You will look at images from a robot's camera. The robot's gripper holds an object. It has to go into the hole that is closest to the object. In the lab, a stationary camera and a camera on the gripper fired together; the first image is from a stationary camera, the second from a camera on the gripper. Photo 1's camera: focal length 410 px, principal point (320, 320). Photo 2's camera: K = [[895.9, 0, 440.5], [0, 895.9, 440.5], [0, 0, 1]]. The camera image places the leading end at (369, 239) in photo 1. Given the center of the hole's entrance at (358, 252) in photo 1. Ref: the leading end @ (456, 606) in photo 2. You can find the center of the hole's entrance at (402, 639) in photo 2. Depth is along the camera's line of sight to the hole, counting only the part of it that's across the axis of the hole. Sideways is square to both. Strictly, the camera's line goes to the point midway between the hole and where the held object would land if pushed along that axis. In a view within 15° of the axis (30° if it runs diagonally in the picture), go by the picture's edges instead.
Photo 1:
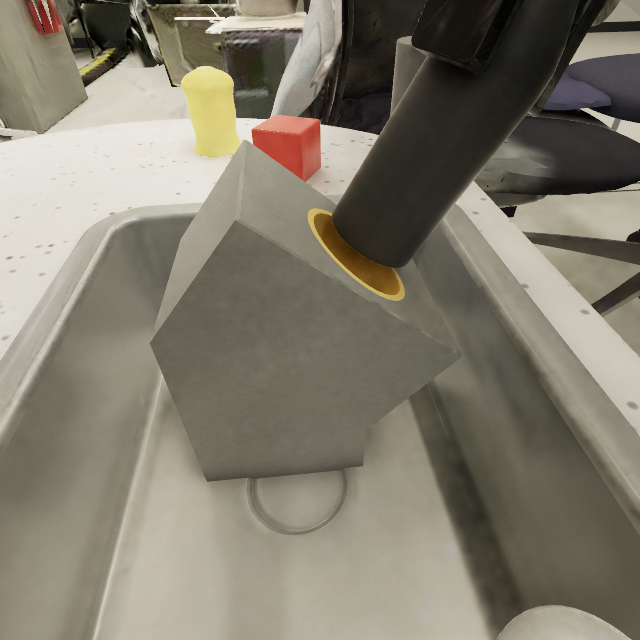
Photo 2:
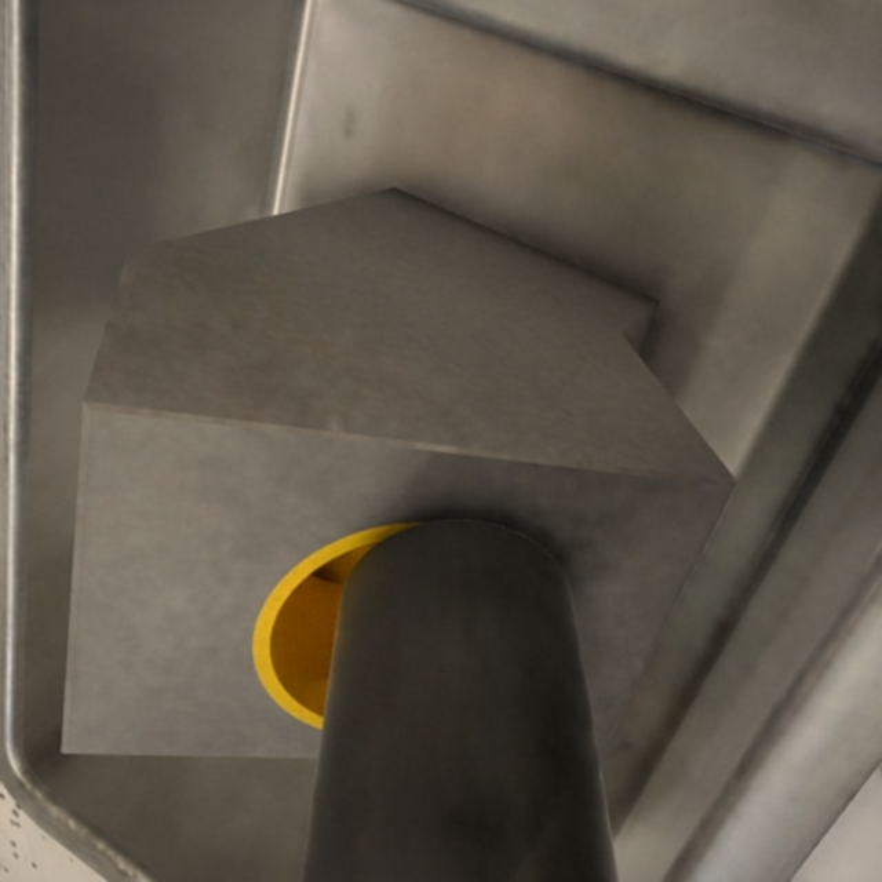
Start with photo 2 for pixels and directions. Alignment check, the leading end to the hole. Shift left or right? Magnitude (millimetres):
8 mm left
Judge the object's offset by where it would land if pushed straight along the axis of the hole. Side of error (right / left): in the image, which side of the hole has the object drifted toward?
Right
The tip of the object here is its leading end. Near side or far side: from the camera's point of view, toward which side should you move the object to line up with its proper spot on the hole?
Far side
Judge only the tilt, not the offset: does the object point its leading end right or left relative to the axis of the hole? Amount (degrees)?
11° right
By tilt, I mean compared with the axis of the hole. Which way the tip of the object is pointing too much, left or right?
It points too much to the right.
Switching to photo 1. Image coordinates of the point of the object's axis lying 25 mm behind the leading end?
(411, 178)
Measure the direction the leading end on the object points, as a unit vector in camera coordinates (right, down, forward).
[-0.47, 0.67, 0.58]
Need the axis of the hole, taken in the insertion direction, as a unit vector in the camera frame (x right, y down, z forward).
[-0.62, 0.64, 0.46]
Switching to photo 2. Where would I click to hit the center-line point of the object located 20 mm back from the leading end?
(457, 723)
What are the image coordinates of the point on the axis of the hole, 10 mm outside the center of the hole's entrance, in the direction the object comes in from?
(413, 692)
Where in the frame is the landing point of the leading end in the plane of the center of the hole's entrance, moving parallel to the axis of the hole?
(451, 591)
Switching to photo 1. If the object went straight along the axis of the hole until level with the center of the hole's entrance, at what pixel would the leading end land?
(363, 245)
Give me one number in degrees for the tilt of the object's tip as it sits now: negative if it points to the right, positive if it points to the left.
-7°
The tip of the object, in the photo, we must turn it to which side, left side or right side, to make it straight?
left
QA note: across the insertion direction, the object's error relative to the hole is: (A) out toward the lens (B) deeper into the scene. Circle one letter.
B
